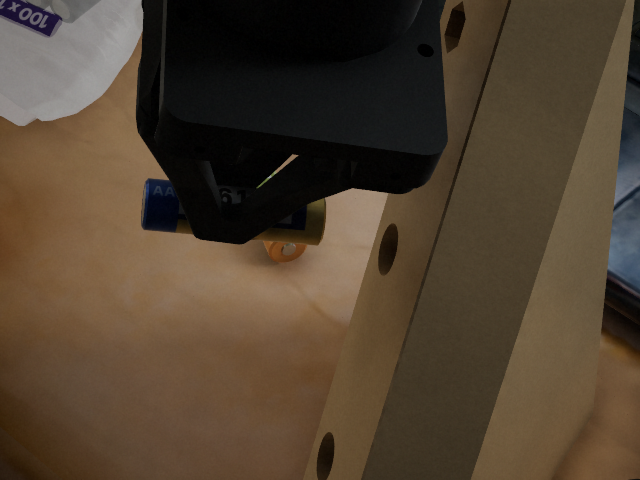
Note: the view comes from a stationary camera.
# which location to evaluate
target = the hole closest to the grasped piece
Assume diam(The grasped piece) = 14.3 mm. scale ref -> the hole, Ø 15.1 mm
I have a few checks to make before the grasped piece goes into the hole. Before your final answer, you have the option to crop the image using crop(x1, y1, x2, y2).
crop(60, 50, 420, 410)
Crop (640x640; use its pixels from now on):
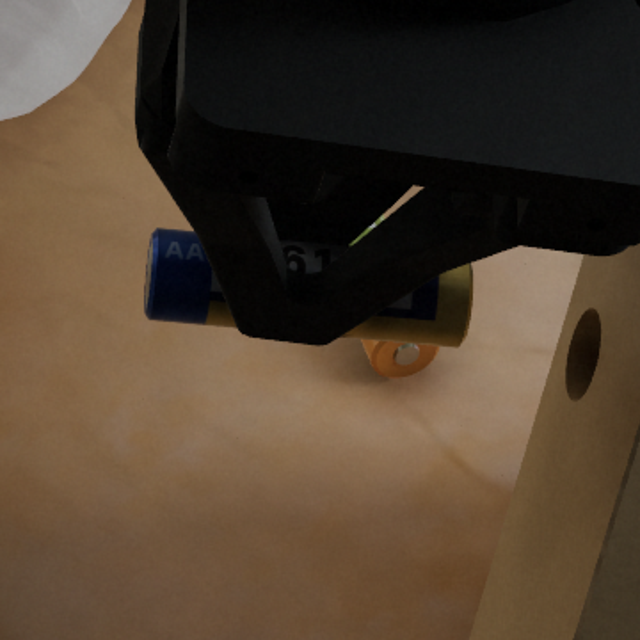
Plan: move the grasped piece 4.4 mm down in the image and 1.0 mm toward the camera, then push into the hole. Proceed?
Not yet. Tilt the grasped piece's tail end 6.3° up in the image and 7.5° toward the camera, pivoting on its leading end. Then make that move, and slide it straight in.
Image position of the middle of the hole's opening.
(583, 354)
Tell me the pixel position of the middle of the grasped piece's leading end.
(469, 302)
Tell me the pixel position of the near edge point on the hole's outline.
(598, 357)
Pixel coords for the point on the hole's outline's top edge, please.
(592, 307)
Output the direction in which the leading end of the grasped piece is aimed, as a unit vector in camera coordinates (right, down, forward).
[0.98, 0.09, 0.16]
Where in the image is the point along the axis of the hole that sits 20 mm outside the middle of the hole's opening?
(464, 330)
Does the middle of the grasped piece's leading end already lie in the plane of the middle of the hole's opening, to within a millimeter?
No
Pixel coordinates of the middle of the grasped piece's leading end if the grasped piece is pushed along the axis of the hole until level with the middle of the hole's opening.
(586, 327)
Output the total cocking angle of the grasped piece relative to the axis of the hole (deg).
9.7°
